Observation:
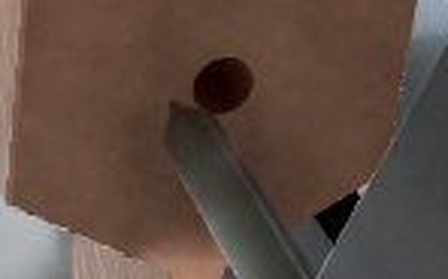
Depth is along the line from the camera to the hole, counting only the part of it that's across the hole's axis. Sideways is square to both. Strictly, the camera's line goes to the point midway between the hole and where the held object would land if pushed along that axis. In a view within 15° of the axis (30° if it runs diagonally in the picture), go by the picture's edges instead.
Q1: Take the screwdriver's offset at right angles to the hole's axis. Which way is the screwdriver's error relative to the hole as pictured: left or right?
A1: Left
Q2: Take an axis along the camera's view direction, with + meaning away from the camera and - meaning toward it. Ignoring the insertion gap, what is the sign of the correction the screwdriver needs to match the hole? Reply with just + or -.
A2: +
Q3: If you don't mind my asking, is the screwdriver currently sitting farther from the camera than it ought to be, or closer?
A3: closer
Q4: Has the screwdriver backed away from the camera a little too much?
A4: No
